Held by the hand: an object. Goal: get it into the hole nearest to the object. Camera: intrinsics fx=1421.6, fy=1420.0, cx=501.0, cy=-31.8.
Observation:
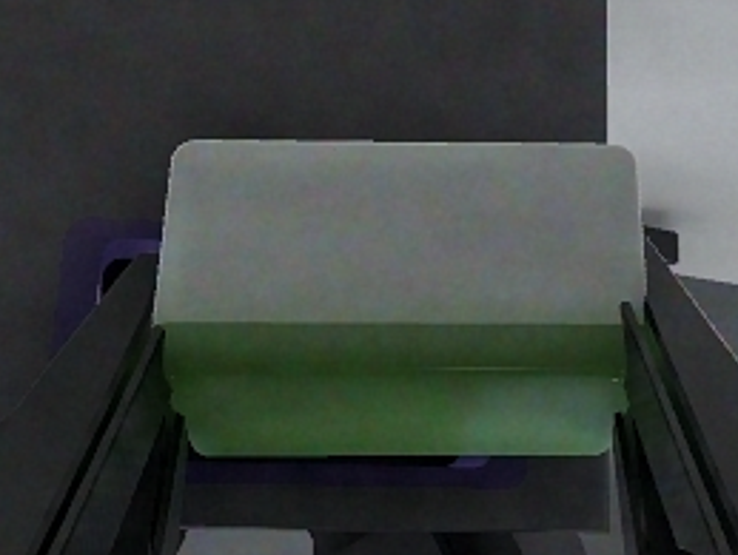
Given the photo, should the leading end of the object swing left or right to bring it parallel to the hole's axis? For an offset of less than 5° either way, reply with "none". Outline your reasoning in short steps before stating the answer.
Leading end at [404, 354]
30 mm back along its center line: [404, 271]
If it were straight, that would be at [456, 335]
The difference has a component of 50.1 px left
At about 8.88 px/mm, that's 50.1 / 8.88 = 5.6 mm
Its rear end leans asin(5.6 / 30) = 11° that way, so its leading end points right
=> Left

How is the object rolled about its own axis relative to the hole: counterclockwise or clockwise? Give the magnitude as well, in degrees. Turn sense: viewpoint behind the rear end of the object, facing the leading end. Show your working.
Across its leading end, its midline runs from [202, 354] to [604, 354]
Matched to the hole, that would run from [202, 354] to [604, 354]
So it's rolled about 0°
=> 0°

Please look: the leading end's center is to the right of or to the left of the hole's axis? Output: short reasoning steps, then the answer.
Leading end at [404, 354], hole at [299, 353]
Gap along the axis ≈ 8.8 mm
Pushed straight in, it lands at [392, 359]
Its miss has a component of 93.2 px right
Scale that way ≈ 7.44 px/mm
Offset = 93.2 / 7.44 = 12.5 mm
=> Right

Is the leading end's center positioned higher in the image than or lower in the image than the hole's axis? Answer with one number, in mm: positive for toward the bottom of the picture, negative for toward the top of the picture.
0.5

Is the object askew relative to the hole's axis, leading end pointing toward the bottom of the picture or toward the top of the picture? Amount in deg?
Down, 13°

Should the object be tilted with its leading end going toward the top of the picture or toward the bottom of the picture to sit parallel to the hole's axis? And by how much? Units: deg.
Up, 13°
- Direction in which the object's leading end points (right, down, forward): [-0.06, 0.54, 0.84]
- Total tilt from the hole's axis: 17°
